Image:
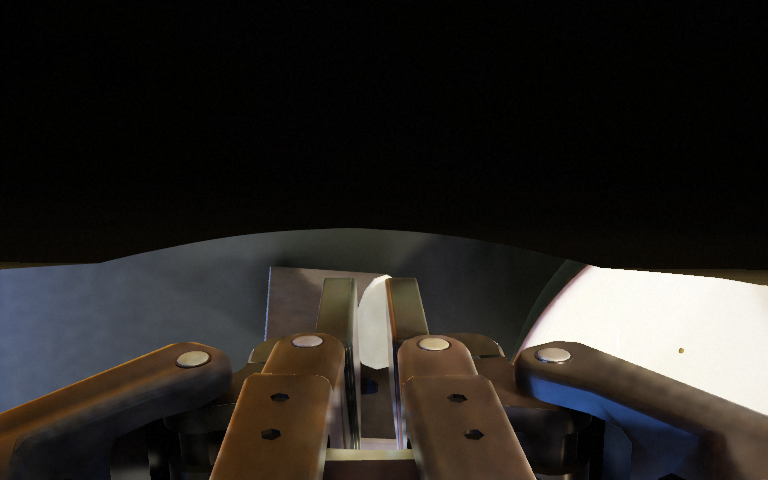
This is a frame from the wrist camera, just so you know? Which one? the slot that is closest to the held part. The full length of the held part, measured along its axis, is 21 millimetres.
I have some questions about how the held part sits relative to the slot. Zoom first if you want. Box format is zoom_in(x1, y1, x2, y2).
zoom_in(260, 200, 520, 460)
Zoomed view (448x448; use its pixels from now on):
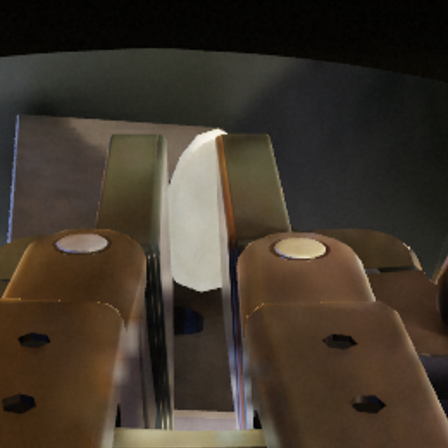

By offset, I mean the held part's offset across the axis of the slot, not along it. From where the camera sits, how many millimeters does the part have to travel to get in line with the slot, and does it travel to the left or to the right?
7.3 mm, to the left

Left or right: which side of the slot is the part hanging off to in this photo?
right

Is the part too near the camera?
No

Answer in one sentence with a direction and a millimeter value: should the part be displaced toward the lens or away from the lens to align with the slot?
It should be displaced 3.5 mm toward the lens.

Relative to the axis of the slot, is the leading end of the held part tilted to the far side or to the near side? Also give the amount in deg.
7 deg to the near side

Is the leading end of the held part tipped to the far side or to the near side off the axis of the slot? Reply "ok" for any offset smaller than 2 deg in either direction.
Near side

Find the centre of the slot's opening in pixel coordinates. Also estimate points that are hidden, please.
[137, 318]

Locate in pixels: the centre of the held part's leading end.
[200, 291]

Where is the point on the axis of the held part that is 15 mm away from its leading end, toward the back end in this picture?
[213, 175]

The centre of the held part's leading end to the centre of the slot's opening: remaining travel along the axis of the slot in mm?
2.9 mm

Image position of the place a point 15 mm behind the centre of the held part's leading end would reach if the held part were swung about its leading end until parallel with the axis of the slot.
[213, 180]

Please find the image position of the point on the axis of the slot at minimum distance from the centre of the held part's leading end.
[140, 297]

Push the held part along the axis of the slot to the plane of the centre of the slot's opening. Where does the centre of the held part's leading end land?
[198, 311]
